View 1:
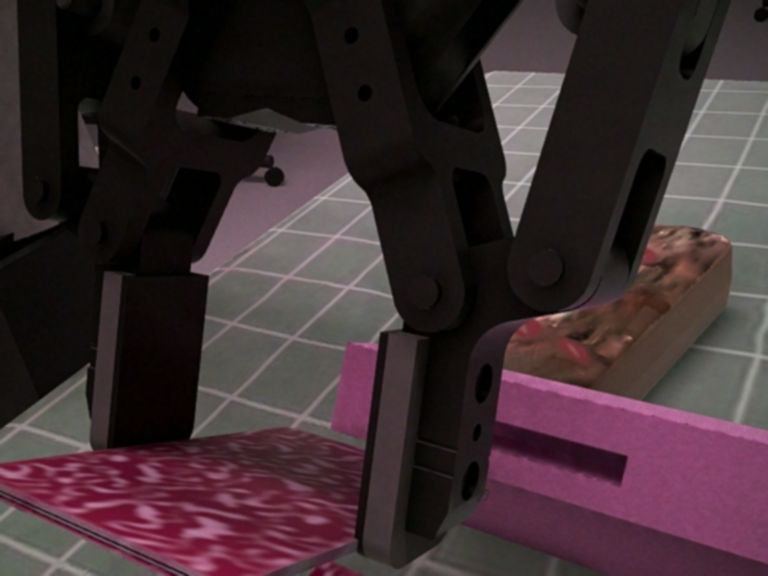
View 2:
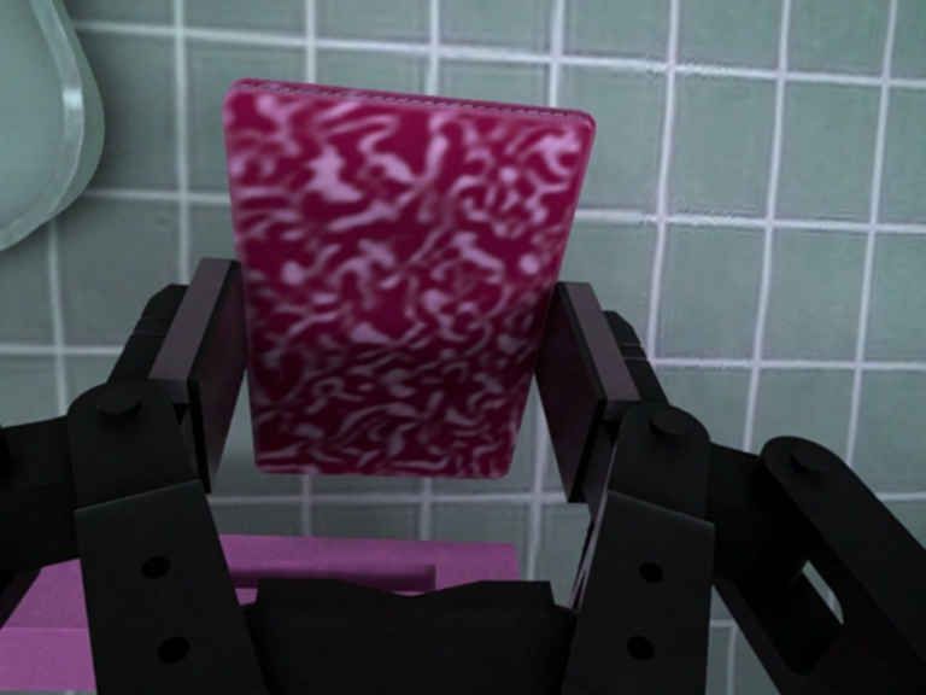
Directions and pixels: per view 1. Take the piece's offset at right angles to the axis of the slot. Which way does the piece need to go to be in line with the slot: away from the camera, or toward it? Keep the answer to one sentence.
It needs to go toward the camera.
